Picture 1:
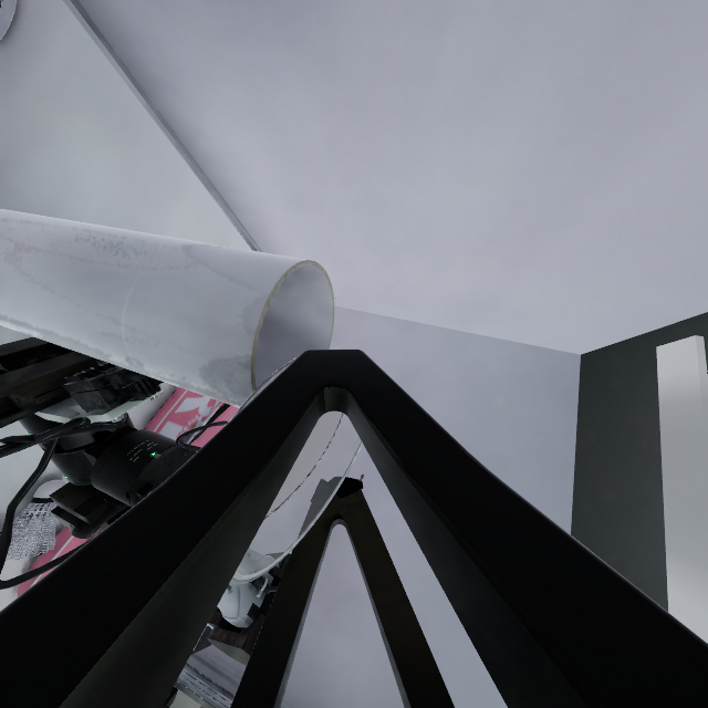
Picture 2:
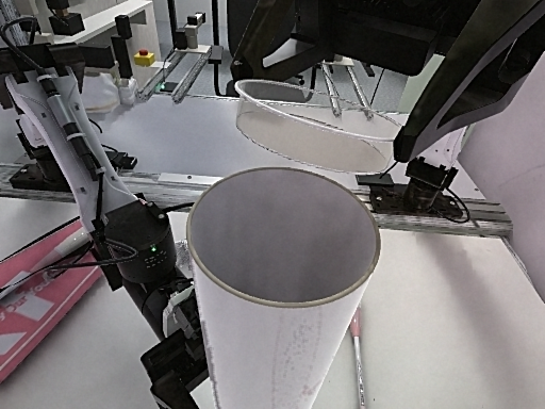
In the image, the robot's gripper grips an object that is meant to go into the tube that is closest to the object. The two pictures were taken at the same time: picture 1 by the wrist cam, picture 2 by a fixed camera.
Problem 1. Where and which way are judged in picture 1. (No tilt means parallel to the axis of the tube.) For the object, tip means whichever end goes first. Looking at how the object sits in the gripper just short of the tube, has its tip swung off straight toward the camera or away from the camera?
Its tip has swung 11° away from the camera.

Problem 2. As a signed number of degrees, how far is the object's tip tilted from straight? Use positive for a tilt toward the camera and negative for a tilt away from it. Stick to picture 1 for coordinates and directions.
-11°

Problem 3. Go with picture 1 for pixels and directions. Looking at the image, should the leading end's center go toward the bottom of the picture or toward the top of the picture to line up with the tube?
Up

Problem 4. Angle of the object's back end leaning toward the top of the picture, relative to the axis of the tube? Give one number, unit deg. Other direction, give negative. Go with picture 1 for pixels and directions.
-11

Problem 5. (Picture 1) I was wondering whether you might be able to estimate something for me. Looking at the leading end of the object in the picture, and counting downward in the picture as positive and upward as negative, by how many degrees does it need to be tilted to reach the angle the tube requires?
+11°

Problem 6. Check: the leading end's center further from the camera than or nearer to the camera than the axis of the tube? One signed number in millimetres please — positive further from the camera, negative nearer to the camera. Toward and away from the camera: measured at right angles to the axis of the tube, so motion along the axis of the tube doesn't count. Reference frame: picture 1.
-12

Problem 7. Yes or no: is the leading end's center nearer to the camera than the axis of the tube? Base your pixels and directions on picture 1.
Yes

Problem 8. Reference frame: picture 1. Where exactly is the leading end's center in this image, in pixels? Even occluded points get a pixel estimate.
(296, 435)

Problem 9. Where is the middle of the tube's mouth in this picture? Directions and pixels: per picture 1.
(305, 343)

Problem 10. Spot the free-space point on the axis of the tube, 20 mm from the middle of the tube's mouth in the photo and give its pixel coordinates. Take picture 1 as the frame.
(350, 354)

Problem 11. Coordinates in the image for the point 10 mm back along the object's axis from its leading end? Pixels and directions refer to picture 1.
(320, 452)

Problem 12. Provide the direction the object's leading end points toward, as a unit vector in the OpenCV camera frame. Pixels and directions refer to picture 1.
[-0.83, -0.36, 0.42]

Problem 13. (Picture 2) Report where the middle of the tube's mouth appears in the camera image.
(284, 220)

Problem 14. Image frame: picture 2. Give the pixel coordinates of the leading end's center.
(311, 138)

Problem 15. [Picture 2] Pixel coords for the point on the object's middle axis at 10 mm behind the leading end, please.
(319, 113)

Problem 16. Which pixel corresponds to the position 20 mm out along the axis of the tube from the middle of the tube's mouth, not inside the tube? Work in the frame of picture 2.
(290, 172)

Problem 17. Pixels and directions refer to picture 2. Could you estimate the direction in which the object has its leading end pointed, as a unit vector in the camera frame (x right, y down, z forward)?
[-0.24, 0.84, 0.48]

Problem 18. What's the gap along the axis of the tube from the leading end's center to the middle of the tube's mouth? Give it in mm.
13 mm

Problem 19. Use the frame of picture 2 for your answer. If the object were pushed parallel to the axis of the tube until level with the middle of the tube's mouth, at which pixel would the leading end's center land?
(306, 166)

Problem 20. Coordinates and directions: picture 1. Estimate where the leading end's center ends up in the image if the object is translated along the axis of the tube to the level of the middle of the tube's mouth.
(262, 423)
